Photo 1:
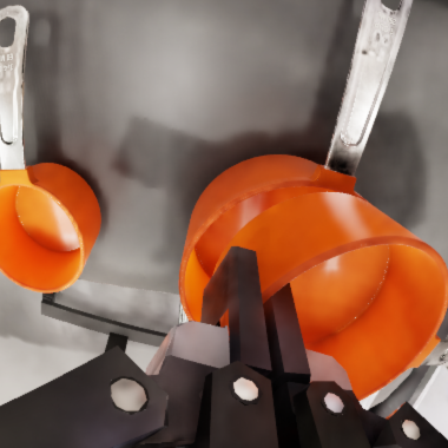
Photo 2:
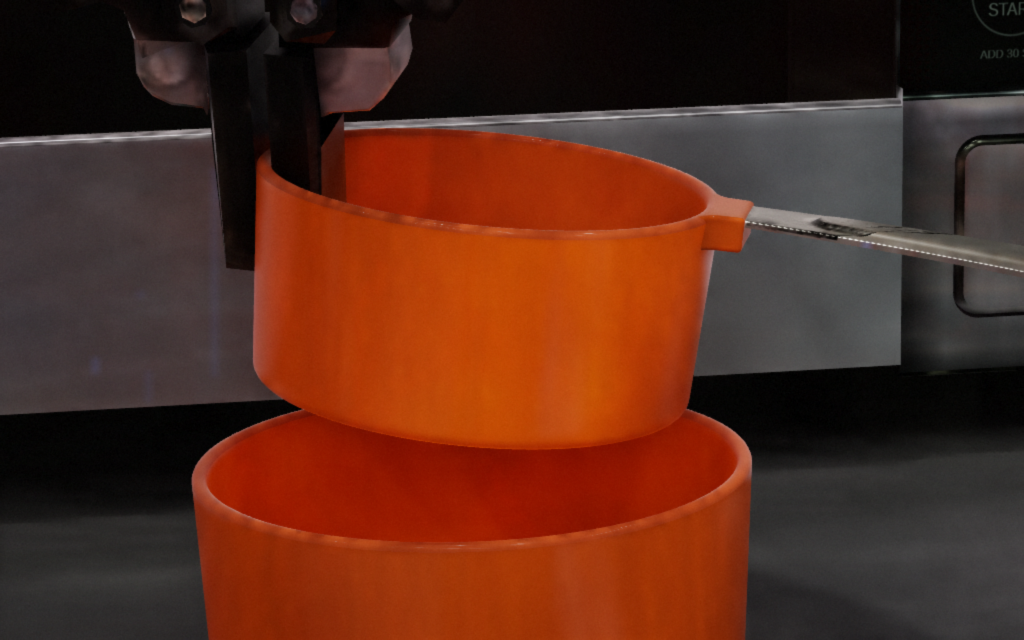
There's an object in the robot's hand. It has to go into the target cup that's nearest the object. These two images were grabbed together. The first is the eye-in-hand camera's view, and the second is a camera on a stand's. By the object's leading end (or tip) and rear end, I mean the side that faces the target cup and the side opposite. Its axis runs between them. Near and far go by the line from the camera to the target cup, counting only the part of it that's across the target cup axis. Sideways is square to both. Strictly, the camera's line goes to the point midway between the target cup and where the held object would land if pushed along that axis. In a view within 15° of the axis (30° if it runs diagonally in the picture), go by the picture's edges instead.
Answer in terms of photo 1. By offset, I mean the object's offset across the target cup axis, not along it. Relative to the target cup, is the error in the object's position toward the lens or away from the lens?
Toward the lens

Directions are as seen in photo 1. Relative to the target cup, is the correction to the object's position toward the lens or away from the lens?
Away from the lens

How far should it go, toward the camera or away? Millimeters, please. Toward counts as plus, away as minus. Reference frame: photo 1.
-7.8 mm

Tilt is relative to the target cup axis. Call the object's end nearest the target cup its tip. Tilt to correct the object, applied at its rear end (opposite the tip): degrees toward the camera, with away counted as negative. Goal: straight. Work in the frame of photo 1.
5.1°

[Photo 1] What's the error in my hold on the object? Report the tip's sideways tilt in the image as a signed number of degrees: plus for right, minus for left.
-5.1°

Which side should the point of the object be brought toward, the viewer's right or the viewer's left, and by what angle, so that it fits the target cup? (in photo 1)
The viewer's right, 5.1°

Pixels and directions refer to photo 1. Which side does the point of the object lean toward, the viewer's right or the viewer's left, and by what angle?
The viewer's left, 5.1°

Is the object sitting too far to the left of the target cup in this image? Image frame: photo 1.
No
